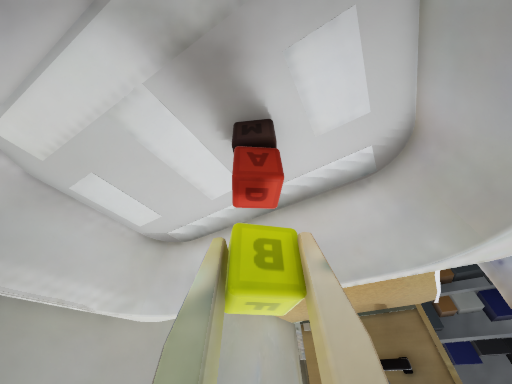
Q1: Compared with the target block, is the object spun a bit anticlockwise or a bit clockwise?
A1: clockwise

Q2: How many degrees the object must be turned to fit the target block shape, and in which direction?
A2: 6° counterclockwise

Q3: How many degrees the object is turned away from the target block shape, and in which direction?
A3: 6° clockwise

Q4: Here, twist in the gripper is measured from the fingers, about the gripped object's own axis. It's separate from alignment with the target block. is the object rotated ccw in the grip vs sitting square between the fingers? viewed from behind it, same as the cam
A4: no

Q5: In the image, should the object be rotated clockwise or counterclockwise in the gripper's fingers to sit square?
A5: counterclockwise
